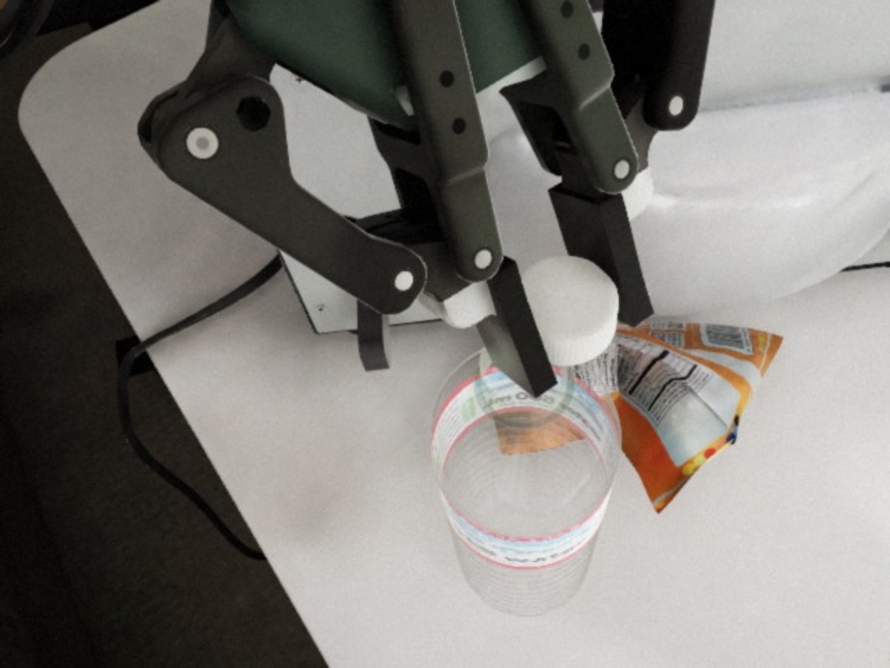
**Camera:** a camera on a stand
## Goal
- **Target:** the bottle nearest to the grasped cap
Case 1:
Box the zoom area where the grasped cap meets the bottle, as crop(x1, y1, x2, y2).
crop(410, 230, 710, 530)
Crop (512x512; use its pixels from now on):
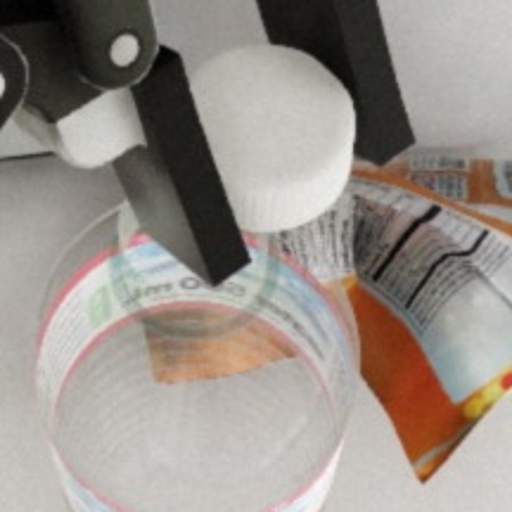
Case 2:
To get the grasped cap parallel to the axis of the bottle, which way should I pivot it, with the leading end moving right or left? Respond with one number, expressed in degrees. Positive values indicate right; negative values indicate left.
-0.7
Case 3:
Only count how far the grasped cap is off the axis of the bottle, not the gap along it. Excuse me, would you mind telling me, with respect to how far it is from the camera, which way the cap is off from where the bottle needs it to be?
Too far from the camera
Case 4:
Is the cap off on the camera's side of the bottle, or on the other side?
the other side
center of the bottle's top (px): (193, 258)
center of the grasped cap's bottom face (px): (260, 153)
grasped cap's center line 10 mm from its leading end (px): (262, 118)
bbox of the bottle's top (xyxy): [107, 184, 280, 338]
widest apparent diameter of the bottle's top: 173 px
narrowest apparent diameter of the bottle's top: 152 px
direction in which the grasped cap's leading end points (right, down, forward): [0.10, 0.51, 0.85]
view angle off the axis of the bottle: 27.2 deg
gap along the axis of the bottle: 17.9 mm
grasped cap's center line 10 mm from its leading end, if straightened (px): (263, 118)
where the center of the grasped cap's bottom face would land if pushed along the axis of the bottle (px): (255, 210)
